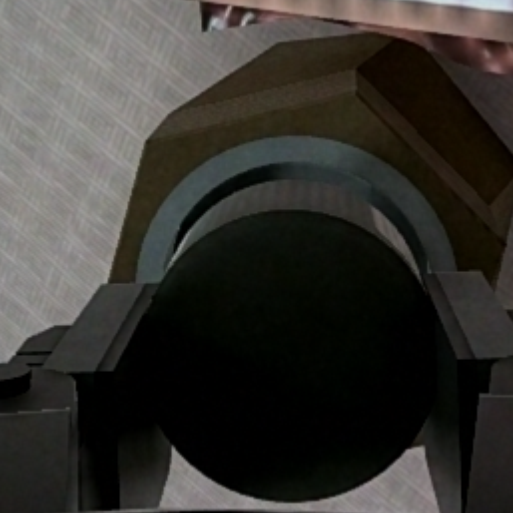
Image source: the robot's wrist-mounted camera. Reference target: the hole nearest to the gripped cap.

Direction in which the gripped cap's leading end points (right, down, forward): [0.03, -0.10, 0.99]
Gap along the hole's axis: 15.2 mm
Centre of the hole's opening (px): [296, 295]
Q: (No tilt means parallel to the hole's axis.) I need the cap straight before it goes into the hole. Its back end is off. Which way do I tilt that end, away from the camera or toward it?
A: Away from the camera.
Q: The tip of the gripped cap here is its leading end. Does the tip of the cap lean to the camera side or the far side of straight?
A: It leans to the far side, by 4°.
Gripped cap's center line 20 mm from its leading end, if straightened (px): [285, 365]
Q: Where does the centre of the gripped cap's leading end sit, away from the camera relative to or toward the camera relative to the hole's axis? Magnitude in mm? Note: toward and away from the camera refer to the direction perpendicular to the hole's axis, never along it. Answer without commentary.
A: Toward, 3.4 mm
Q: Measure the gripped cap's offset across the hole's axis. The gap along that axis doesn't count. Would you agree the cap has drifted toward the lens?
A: Yes
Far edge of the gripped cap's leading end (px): [276, 430]
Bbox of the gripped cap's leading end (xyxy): [165, 178, 422, 430]
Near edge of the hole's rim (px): [314, 163]
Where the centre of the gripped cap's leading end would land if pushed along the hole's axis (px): [298, 270]
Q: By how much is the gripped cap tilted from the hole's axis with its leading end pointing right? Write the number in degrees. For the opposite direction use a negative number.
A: -1
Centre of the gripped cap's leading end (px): [293, 306]
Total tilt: 4°
